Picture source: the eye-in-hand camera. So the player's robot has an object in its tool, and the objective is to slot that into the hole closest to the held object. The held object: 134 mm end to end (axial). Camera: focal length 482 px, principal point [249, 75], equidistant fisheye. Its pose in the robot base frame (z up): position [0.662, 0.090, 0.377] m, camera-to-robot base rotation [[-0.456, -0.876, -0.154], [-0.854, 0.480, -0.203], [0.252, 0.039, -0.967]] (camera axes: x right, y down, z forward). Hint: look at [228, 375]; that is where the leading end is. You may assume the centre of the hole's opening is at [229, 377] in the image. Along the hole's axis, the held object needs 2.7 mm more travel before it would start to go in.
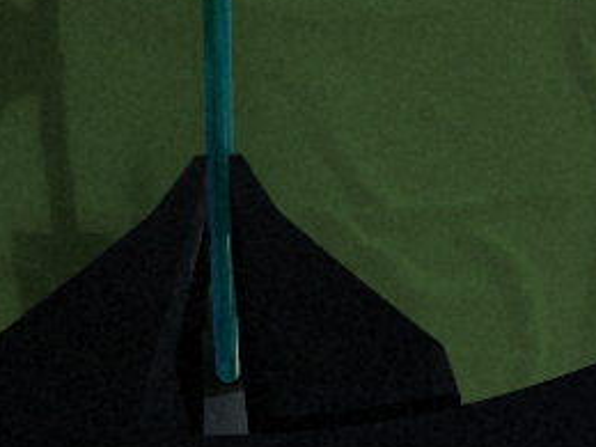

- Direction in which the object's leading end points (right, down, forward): [0.02, 1.00, 0.08]
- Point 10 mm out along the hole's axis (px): [227, 351]
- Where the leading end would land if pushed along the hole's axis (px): [228, 382]
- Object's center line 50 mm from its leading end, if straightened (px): [220, 219]
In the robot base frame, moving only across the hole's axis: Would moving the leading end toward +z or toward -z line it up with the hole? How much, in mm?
-z, 2 mm
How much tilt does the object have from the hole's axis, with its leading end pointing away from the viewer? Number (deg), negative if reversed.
2
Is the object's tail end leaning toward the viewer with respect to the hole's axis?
Yes
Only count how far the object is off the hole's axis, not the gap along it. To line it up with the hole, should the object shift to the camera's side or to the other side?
the other side
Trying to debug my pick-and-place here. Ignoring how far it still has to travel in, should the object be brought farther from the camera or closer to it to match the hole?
Farther
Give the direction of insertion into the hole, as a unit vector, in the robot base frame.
[-0.89, 0.45, 0.00]
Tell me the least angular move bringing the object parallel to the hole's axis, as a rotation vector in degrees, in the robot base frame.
[1, 2, 0]
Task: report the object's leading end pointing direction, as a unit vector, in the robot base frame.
[-0.89, 0.45, -0.03]
